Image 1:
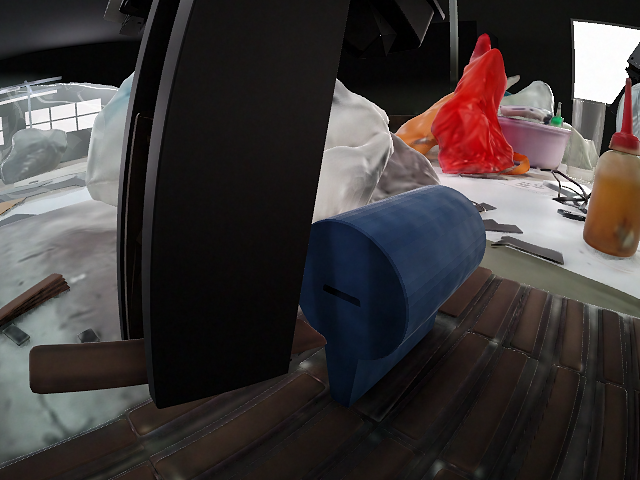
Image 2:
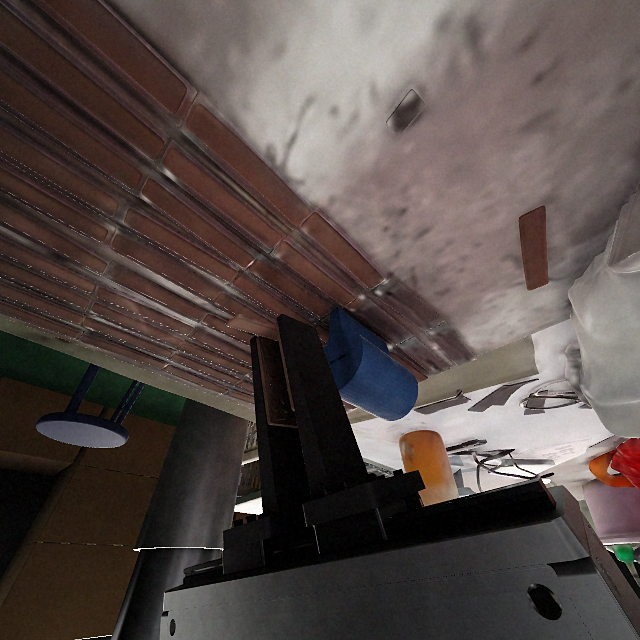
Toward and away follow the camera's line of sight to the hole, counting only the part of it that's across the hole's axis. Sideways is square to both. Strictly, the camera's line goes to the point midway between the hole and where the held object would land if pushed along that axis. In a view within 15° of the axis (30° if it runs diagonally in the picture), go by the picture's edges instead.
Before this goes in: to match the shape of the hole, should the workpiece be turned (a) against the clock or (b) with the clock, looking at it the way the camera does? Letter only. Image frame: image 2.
a

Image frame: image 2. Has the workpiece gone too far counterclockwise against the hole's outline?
No

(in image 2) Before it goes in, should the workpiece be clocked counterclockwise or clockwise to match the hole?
counterclockwise

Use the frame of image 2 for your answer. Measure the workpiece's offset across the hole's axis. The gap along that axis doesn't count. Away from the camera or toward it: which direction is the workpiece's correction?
Toward the camera.

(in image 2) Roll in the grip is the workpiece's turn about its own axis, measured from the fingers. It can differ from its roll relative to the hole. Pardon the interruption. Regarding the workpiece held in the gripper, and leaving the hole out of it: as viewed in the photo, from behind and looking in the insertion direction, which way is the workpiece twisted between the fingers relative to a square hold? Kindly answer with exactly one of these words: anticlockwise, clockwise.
clockwise

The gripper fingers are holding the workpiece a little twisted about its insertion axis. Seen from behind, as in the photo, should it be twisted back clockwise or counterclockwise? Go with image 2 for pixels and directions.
Counterclockwise

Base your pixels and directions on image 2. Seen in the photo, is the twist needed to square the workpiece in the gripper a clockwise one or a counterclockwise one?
It's a counterclockwise twist.

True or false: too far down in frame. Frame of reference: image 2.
False

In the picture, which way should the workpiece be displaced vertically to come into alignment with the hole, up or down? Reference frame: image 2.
Down

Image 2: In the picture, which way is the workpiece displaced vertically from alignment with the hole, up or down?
Up

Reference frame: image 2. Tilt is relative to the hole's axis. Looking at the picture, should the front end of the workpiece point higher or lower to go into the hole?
lower

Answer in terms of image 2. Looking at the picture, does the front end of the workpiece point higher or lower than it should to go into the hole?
higher

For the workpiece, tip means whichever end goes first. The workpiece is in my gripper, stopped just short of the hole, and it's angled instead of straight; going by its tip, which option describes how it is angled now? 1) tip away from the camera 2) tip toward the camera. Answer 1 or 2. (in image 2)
1

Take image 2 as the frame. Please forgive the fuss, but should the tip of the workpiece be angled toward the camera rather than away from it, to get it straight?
Yes
